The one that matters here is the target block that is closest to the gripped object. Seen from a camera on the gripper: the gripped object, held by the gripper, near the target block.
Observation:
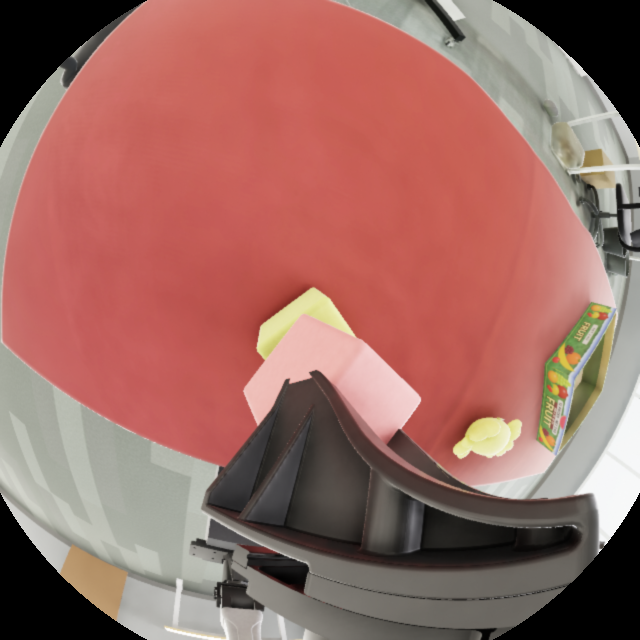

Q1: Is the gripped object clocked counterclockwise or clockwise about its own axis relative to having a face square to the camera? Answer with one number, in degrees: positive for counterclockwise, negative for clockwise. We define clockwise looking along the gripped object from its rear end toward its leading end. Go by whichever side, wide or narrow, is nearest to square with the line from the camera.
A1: 9
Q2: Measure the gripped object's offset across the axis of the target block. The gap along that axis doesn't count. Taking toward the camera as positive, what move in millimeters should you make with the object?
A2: 4.2 mm
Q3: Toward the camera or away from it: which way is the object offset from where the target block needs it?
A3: Away
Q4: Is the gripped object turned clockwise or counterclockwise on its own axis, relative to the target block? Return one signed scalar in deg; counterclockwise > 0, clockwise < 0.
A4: 12
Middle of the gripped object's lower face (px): [306, 375]
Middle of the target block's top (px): [317, 357]
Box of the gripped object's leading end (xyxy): [241, 311, 360, 426]
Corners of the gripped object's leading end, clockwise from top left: [301, 311], [360, 362], [310, 426], [241, 389]
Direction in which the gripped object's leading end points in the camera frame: [-0.45, -0.21, 0.87]
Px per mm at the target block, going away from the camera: 1.3
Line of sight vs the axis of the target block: 24°
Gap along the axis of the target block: 12.3 mm
